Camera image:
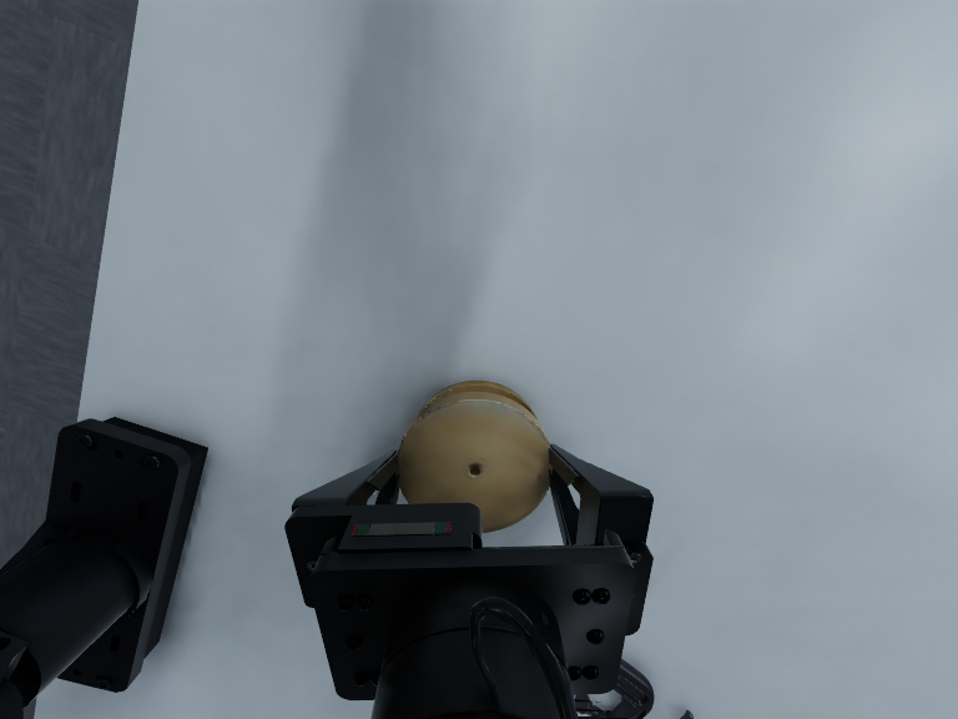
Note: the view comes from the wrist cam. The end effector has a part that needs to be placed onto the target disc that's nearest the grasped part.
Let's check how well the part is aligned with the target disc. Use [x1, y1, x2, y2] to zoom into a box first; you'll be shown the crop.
[320, 280, 590, 550]
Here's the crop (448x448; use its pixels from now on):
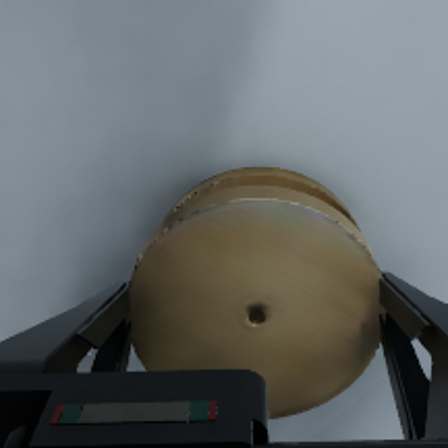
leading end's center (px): (256, 298)
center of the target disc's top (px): (259, 282)
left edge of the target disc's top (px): (145, 285)
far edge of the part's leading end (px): (259, 398)
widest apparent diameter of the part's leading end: 249 px
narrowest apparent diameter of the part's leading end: 213 px
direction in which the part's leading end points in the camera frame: [-0.02, -0.32, 0.95]
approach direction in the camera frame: [-0.02, -0.22, 0.97]
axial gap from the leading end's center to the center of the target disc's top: 21.5 mm
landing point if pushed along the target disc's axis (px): (256, 271)
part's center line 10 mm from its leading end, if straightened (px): (256, 313)
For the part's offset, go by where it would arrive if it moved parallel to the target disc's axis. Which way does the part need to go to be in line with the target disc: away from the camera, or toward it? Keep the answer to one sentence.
It needs to go away from the camera.
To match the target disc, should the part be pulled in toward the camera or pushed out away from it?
Pushed out
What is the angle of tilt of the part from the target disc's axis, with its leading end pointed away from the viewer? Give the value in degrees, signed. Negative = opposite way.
-6
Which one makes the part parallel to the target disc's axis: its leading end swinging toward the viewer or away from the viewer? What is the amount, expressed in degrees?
6° away
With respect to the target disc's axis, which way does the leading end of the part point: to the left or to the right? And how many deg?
0°
